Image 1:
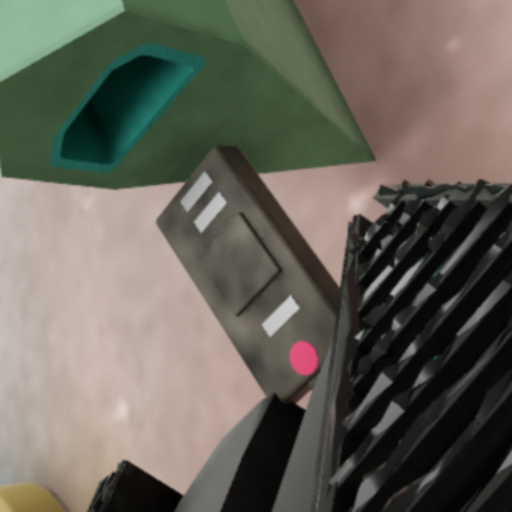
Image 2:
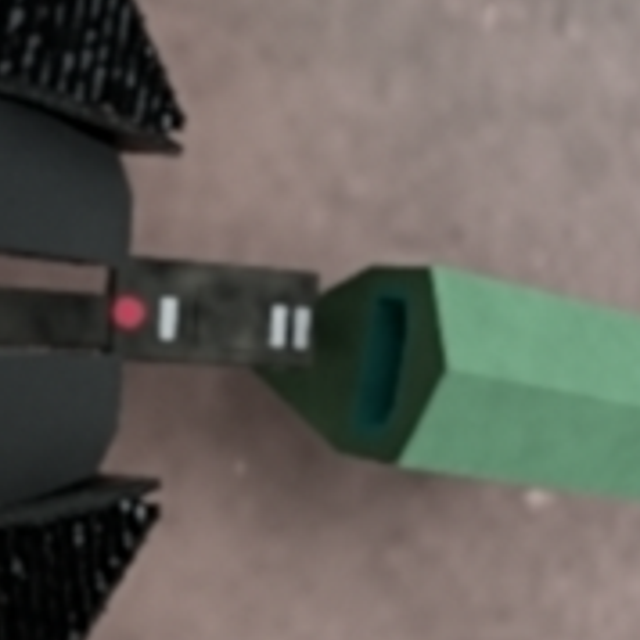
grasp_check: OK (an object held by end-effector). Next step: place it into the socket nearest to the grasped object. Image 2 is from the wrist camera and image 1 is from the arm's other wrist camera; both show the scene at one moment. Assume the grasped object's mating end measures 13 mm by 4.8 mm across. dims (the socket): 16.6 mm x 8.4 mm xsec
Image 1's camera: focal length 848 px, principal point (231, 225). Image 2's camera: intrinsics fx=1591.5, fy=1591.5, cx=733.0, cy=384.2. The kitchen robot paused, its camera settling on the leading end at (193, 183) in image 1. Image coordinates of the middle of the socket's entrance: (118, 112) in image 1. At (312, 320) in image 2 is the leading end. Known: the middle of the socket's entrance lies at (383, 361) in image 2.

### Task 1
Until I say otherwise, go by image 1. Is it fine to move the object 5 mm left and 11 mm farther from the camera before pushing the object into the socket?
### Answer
No. That move goes the wrong way. Swing the object's back end 11° left, pivoting on its leading end. Shift the object 5 mm left and 11 mm closer to the camera. Then push it straight in.
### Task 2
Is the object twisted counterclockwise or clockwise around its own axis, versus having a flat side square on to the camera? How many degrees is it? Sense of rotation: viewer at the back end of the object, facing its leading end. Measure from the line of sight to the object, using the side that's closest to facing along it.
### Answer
34° counterclockwise
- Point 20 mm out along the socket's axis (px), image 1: (179, 279)
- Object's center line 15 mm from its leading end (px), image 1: (264, 288)
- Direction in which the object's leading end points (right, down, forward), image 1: [-0.52, -0.76, 0.39]
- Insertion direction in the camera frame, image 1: [-0.34, -0.83, 0.44]
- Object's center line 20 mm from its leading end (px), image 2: (157, 309)
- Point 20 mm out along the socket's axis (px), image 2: (241, 334)
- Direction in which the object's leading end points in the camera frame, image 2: [0.82, 0.05, 0.58]
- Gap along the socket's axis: 5 mm
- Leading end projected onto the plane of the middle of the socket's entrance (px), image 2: (343, 327)
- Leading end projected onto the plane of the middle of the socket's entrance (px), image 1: (180, 150)
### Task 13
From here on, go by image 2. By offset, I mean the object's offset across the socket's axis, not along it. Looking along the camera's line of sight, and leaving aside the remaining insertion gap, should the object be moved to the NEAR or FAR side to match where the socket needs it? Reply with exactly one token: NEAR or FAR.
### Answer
NEAR
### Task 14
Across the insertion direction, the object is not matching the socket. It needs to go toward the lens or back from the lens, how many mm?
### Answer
Toward the lens, 11 mm.
